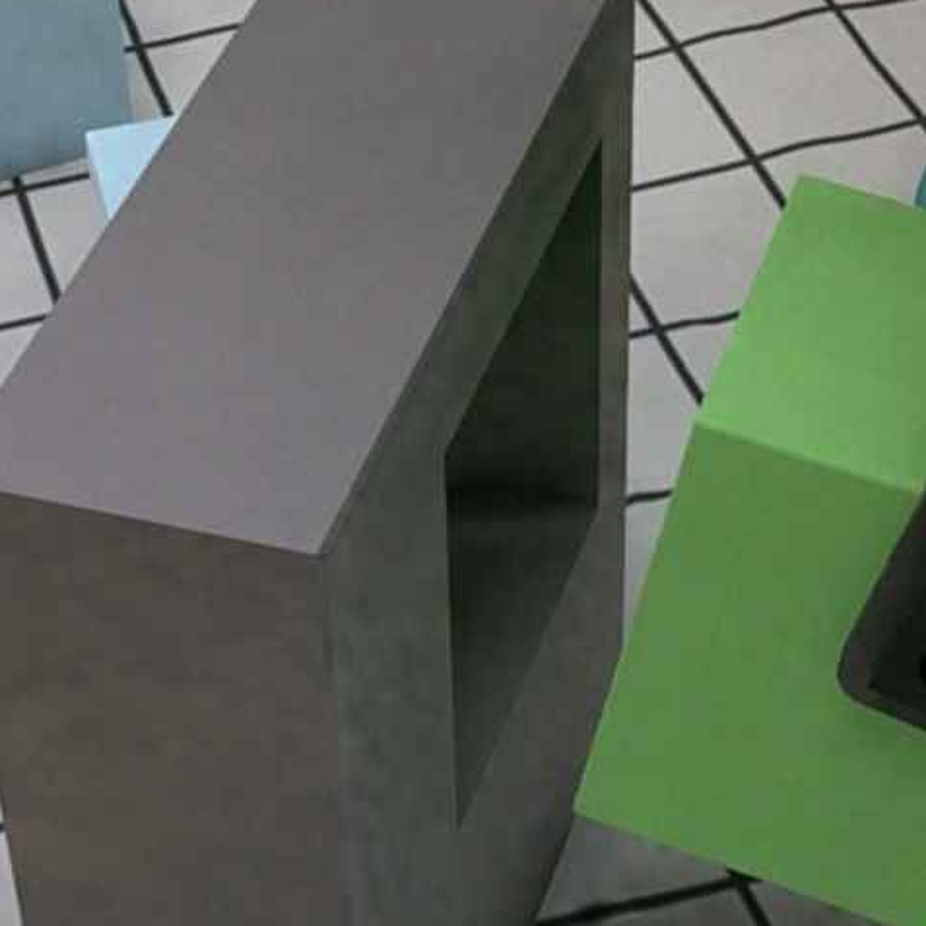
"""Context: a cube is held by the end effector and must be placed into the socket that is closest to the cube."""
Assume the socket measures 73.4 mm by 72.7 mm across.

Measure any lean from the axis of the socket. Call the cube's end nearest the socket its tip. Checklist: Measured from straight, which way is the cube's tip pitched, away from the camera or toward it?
The tip is pitched 8° toward the camera.

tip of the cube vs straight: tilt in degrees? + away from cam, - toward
-8°

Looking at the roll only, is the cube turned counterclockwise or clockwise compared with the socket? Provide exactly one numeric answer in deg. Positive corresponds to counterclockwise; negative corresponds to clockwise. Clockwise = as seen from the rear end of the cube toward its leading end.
-8

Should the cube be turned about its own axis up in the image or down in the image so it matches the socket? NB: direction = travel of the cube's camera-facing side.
down

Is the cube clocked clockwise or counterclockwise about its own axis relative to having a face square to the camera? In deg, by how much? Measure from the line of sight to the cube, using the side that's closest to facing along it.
counterclockwise, 35°

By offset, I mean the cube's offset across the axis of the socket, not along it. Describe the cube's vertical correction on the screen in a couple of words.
Move it down

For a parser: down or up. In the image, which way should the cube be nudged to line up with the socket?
down

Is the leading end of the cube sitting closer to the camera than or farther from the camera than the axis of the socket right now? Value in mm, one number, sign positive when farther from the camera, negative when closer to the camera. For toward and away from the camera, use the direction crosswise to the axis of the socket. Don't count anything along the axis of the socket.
2.9

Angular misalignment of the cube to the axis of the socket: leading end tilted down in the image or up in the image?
up

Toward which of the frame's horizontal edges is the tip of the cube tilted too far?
Toward the top edge

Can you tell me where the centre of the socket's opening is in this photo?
(529, 484)

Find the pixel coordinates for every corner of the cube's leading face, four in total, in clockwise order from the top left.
(799, 169), (680, 543), (570, 814), (694, 419)

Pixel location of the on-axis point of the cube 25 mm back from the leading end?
(859, 545)

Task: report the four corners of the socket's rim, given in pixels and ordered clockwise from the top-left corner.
(602, 134), (598, 509), (457, 834), (444, 454)

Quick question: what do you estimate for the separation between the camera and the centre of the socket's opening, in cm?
43.8 cm

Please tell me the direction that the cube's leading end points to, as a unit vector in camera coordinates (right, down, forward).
[-0.91, -0.32, 0.26]

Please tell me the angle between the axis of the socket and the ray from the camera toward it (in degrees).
77°

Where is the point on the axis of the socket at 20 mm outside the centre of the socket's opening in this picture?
(667, 510)

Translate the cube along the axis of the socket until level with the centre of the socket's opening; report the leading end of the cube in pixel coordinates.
(538, 461)
